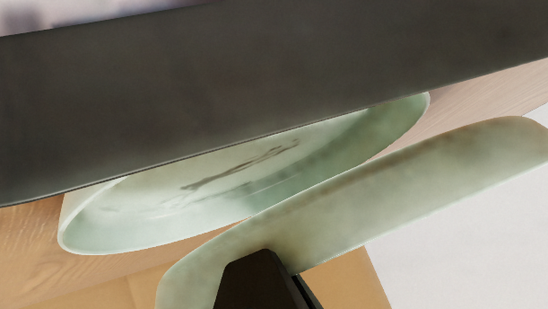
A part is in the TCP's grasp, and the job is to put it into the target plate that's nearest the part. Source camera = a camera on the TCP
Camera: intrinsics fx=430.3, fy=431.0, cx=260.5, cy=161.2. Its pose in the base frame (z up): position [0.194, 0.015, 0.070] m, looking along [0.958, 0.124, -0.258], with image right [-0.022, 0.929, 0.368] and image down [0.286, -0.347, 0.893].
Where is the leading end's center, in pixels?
[333, 204]
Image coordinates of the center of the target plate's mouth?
[254, 185]
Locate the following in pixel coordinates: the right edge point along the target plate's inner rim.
[420, 115]
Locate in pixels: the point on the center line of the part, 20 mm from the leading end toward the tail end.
[352, 244]
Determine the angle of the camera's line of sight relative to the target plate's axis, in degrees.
78°
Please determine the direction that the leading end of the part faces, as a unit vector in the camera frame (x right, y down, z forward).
[-0.39, -0.88, 0.26]
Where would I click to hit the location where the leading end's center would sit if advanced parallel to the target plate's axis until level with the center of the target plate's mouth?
[311, 156]
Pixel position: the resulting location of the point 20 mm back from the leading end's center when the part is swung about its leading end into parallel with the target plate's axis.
[351, 245]
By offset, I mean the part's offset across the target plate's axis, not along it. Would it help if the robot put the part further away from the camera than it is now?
Yes
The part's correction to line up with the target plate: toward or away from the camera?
Away
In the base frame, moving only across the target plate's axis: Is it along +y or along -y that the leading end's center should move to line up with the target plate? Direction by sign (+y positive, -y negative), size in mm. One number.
-30
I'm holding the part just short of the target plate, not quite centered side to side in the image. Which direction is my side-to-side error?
Rightward.
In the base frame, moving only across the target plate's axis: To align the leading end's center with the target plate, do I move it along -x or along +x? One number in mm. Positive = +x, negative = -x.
15
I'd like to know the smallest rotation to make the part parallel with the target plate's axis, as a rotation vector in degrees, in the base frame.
[1, 0, 0]
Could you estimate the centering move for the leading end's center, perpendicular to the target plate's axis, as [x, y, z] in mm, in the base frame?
[15.4, -29.8, 0.0]
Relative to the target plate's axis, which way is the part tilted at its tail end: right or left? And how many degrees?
right, 1°
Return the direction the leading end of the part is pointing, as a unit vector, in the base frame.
[0.01, -0.02, -1.00]
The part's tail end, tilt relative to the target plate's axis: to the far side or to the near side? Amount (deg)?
0°
